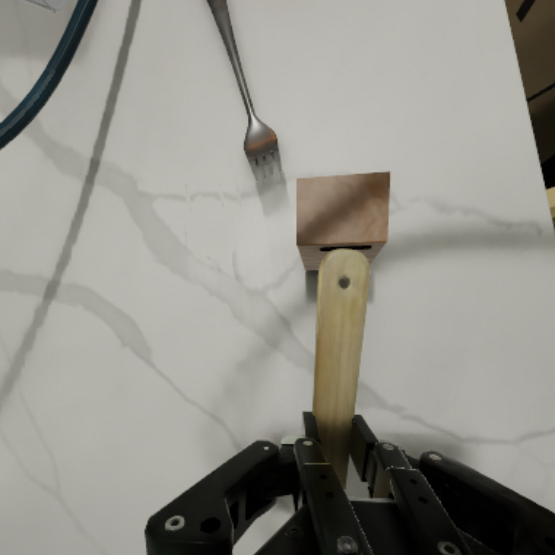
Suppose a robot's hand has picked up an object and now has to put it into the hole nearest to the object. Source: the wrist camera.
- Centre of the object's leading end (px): x=346, y=249
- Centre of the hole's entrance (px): x=345, y=248
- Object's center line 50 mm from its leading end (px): x=338, y=341
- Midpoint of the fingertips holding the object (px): x=330, y=428
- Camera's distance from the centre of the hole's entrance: 17.8 cm
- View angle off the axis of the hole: 75°
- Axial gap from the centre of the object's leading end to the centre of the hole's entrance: 3.9 mm
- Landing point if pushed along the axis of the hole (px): x=346, y=242

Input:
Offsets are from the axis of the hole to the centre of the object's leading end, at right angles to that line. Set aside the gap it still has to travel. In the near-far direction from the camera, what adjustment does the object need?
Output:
Move it farther from the camera.

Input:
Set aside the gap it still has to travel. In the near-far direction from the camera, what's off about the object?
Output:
It's too near the camera.

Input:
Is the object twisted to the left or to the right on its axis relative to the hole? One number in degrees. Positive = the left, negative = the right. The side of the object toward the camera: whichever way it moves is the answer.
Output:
-8

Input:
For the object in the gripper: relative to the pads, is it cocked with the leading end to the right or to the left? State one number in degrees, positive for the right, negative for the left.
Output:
-1
